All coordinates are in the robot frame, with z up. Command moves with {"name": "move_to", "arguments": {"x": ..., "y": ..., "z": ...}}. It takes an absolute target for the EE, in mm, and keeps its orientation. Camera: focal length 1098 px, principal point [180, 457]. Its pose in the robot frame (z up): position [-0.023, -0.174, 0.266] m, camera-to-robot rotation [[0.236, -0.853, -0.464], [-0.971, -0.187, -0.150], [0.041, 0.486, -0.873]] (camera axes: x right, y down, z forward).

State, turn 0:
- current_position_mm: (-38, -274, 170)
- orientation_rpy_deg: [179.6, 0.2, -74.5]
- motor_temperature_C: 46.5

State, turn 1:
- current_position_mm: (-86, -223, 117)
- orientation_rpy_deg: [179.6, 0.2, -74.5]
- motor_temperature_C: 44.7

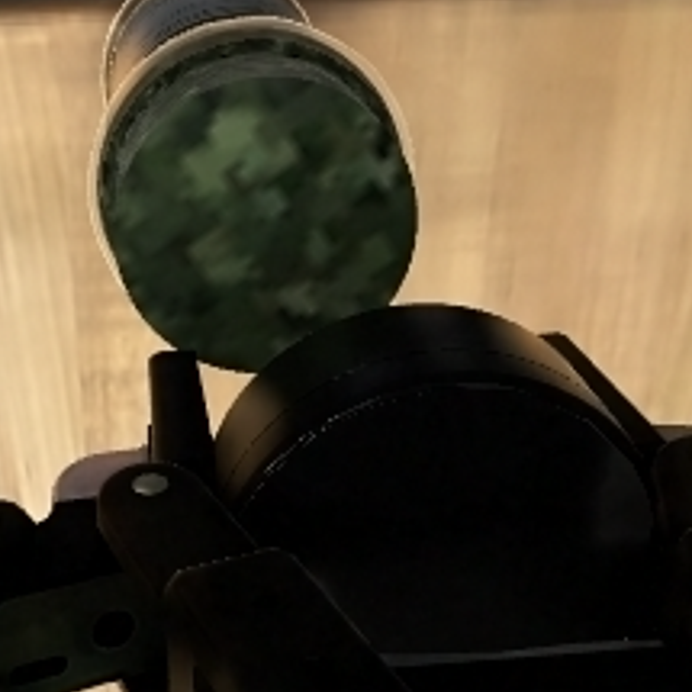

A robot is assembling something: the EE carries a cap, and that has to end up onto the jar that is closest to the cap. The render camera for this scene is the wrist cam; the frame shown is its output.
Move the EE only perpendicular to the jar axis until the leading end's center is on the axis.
{"name": "move_to", "arguments": {"x": -66, "y": -203, "z": 117}}
